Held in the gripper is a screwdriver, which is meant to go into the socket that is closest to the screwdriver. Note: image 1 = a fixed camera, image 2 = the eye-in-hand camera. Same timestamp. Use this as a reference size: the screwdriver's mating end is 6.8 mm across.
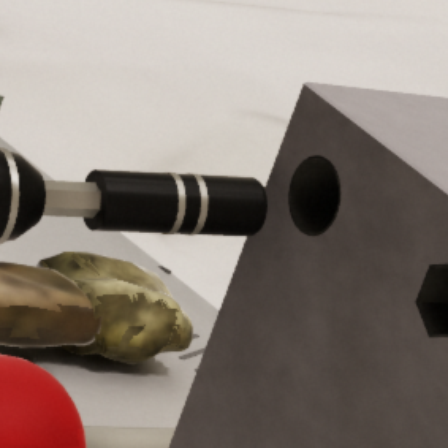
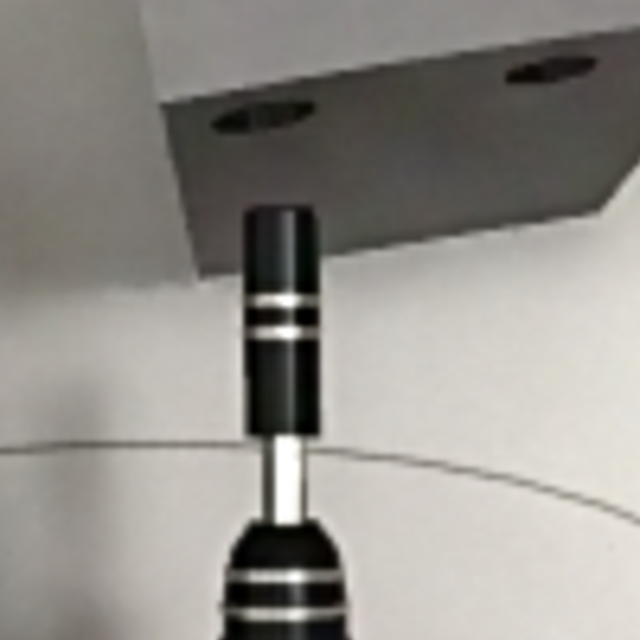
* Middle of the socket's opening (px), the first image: (314, 195)
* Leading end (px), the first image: (254, 207)
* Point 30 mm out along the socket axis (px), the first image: (98, 178)
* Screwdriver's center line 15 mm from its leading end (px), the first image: (132, 201)
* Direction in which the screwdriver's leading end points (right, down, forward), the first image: [0.86, 0.04, 0.50]
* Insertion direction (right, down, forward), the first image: [0.75, 0.06, 0.66]
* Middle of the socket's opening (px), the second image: (264, 116)
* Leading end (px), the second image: (280, 209)
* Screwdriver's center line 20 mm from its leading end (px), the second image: (283, 444)
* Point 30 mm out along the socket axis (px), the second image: (331, 463)
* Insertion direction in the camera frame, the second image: [-0.18, -0.98, -0.06]
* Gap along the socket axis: 8 mm
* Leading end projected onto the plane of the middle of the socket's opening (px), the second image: (263, 123)
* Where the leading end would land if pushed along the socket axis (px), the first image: (307, 211)

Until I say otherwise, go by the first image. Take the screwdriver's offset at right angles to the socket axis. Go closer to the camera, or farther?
Closer.

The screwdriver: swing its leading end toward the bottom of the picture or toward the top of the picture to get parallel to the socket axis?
Down

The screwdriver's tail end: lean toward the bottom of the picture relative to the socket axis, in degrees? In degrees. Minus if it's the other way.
2

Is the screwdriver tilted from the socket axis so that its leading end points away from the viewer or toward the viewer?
Toward

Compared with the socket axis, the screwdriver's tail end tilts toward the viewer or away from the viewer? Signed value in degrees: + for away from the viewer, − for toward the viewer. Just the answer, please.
12
